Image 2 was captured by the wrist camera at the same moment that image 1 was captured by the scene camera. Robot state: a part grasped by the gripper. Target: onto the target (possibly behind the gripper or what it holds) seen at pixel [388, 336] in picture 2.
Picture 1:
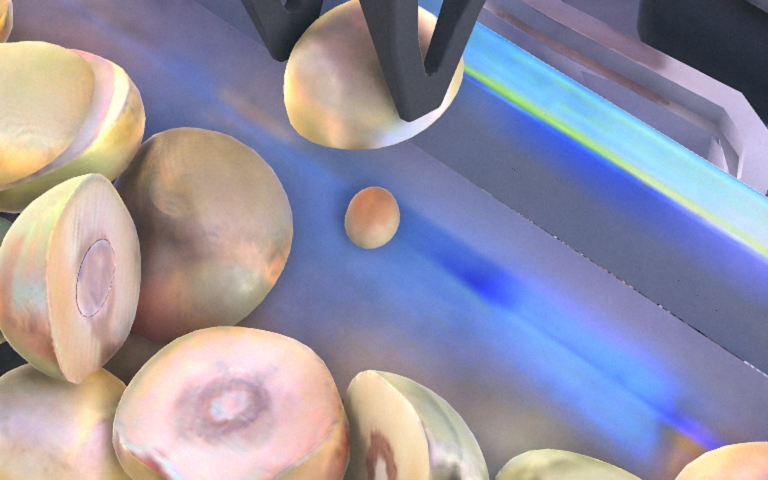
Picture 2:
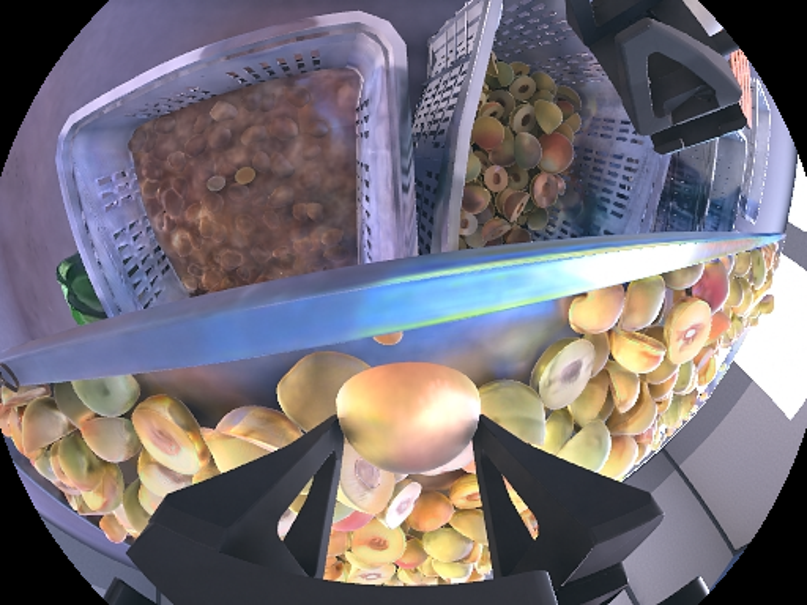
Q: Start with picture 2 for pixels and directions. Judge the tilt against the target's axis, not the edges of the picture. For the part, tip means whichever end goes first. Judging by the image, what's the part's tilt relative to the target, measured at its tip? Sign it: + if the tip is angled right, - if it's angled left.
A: 15°
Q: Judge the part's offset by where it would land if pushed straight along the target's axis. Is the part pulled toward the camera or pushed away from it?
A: pulled
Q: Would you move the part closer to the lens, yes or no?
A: No
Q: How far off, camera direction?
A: 5 mm too close to the camera.
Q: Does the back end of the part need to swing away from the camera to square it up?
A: No
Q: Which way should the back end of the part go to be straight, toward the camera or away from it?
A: Toward the camera, by 2°.
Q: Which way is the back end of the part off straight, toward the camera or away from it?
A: Away from the camera, by 2°.
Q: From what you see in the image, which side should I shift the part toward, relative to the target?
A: The right
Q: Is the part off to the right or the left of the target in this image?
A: The left
